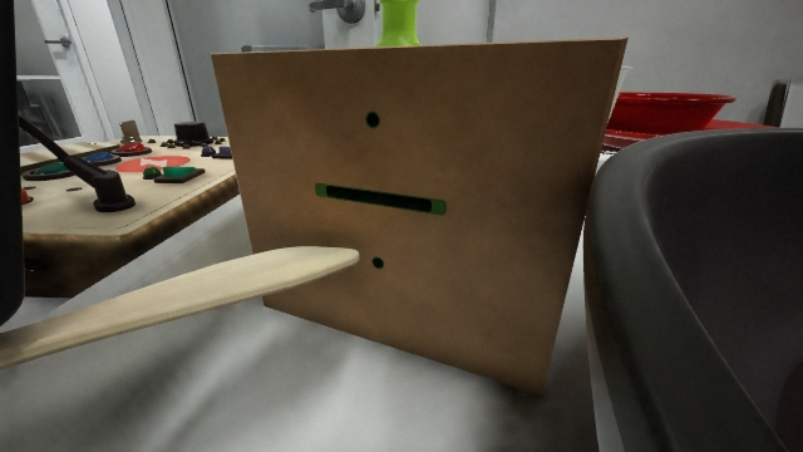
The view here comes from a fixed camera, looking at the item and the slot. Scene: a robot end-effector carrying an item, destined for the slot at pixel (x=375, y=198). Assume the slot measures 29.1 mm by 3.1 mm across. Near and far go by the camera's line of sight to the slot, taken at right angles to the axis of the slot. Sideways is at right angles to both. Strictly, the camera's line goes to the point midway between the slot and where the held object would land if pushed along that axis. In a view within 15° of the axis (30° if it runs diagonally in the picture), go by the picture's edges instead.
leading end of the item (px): (329, 250)
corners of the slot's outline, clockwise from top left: (325, 185), (431, 200), (431, 212), (326, 196)
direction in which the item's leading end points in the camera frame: [0.50, -0.14, 0.86]
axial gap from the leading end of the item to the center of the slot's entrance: 6 mm
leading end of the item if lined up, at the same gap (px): (363, 206)
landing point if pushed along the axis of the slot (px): (342, 241)
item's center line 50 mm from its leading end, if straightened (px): (116, 413)

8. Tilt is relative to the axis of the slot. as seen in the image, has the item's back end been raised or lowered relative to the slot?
it's been raised.

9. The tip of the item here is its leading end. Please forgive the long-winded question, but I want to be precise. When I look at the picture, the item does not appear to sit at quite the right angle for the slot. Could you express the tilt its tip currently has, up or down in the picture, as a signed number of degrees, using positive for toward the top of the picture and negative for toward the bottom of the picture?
-14°

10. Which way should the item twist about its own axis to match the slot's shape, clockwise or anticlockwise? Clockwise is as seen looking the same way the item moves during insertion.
clockwise

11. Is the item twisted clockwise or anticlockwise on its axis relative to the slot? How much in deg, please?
anticlockwise, 11 degrees

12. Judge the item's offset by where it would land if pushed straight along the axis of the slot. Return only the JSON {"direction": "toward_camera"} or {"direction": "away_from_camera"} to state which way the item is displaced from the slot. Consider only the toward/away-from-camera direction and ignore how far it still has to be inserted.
{"direction": "away_from_camera"}

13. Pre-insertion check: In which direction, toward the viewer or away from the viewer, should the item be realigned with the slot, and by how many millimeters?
Toward the viewer, 17 mm

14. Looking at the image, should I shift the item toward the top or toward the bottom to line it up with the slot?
Shift it toward the top of the image.
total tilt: 15 degrees
